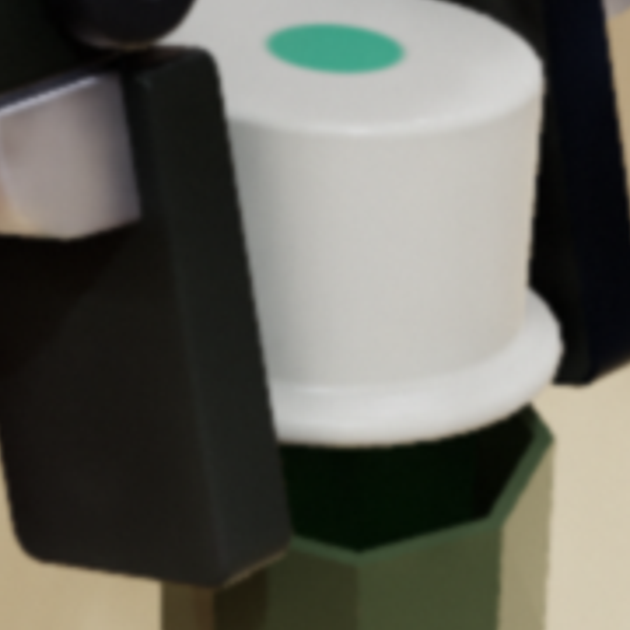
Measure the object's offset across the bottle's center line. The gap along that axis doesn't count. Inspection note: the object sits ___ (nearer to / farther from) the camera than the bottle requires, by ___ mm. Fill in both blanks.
Farther from, 2.6 mm

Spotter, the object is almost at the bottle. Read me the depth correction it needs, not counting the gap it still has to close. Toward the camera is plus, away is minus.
+2.6 mm

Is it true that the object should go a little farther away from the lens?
No

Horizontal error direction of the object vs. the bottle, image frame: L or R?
L

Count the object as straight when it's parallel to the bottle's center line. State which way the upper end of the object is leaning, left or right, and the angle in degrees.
Right, 2.8 degrees

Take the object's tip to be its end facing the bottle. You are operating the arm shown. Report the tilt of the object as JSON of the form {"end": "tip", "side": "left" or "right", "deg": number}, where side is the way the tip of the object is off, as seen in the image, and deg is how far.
{"end": "tip", "side": "left", "deg": 2.8}

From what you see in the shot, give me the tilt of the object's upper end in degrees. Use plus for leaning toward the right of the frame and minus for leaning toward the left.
2.8°

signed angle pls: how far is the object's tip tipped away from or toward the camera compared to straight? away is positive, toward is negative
-13.6°

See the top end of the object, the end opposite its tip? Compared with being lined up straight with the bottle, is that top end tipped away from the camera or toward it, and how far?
Away from the camera, 13.6 degrees.
